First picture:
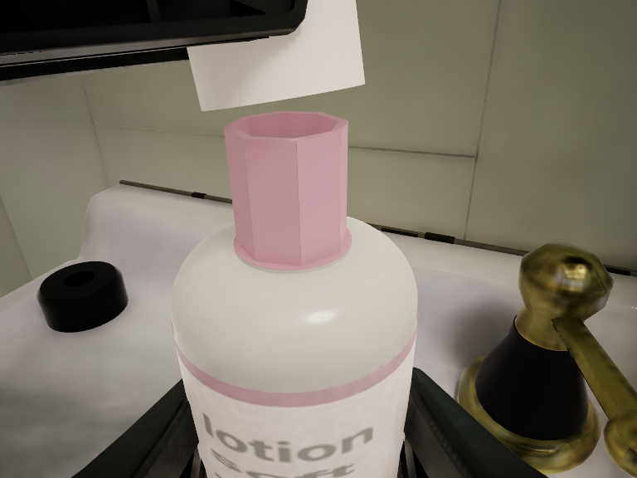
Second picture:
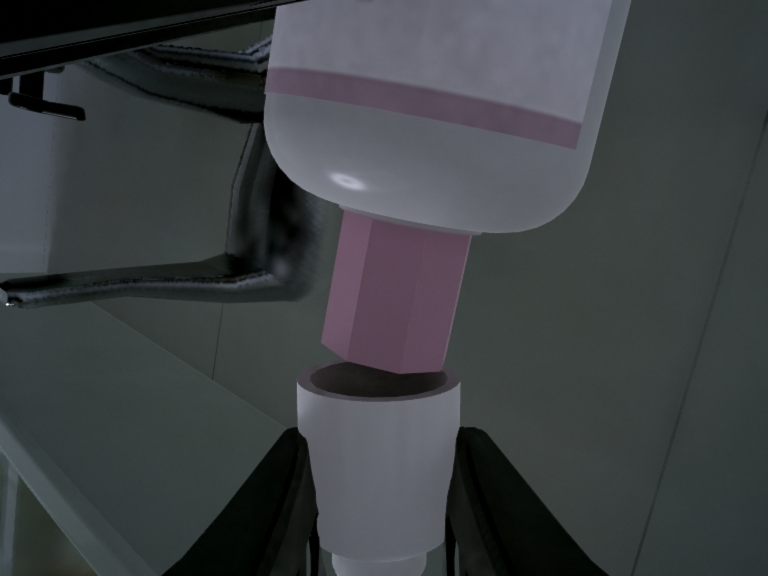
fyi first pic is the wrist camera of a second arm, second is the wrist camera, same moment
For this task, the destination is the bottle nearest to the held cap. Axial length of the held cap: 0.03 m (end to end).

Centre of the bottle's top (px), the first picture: (286, 124)
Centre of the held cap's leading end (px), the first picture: (283, 96)
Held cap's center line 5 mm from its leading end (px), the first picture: (277, 60)
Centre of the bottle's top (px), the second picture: (384, 350)
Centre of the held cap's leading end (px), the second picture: (378, 376)
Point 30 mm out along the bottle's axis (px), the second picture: (349, 534)
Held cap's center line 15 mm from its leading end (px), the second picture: (379, 474)
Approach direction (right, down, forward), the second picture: [0.18, -0.96, -0.21]
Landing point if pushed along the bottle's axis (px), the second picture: (383, 350)
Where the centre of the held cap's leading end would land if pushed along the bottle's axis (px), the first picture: (285, 124)
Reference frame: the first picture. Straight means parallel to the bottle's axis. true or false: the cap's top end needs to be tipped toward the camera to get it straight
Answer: true
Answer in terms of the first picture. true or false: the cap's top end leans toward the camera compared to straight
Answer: false
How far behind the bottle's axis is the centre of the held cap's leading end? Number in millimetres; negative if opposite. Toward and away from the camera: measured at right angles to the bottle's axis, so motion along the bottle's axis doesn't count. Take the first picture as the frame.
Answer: 0
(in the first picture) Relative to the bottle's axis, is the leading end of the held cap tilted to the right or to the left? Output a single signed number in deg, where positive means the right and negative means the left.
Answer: +7
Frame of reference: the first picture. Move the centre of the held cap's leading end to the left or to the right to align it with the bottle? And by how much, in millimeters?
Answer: 0 mm
